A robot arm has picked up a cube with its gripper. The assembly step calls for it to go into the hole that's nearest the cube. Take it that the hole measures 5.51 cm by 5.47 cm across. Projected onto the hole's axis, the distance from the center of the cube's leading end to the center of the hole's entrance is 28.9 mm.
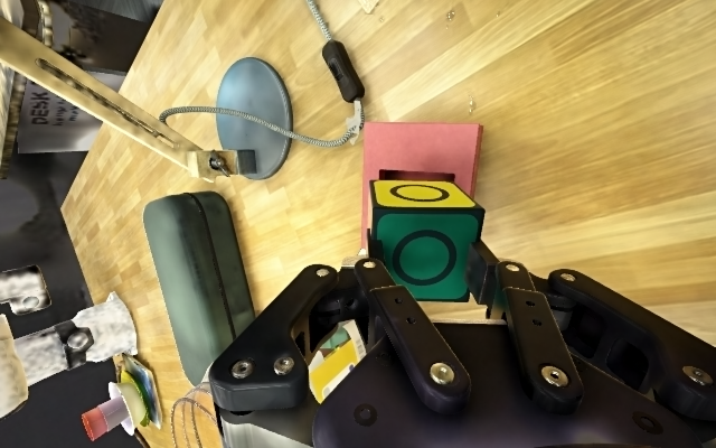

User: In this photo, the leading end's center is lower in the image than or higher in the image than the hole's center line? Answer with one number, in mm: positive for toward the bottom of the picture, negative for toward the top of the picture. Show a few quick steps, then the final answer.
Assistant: Leading end at [408, 219], hole at [413, 208]
Gap along the axis ≈ 28.9 mm
Pushed straight in, it lands at [414, 209]
Its miss has a component of 1.5 px toward the bottom of the picture
Scale that way ≈ 1.3 px/mm
Offset = 1.5 / 1.3 = 1.2 mm
So: 1.2

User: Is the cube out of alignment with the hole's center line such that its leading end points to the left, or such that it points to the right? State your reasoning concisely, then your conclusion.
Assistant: Leading end at [408, 219]
50 mm back along its center line: [422, 254]
If it were straight, that would be at [393, 243]
The difference has a component of 29.0 px to the right
At about 1.96 px/mm, that's 29.0 / 1.96 = 14.8 mm
Its rear end leans asin(14.8 / 50) = 17° that way, so its leading end points to the left
So: Left

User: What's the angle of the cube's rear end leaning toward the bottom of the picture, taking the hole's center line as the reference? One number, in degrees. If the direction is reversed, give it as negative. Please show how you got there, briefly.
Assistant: Leading end at [408, 219]
50 mm back along its center line: [422, 254]
If it were straight, that would be at [393, 243]
The difference has a component of 9.3 px toward the bottom of the picture
At about 1.83 px/mm, that's 9.3 / 1.83 = 5.1 mm
Its rear end leans asin(5.1 / 50) = 6° that way, so its leading end points toward the top of the picture
So: 6

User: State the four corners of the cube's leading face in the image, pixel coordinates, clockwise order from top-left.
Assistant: [368, 179], [454, 180], [444, 255], [366, 254]

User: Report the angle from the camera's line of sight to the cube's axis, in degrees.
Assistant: 23

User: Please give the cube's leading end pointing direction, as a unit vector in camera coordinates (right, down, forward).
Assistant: [0.01, -0.37, 0.93]

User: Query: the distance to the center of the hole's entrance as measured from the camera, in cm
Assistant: 23.5 cm
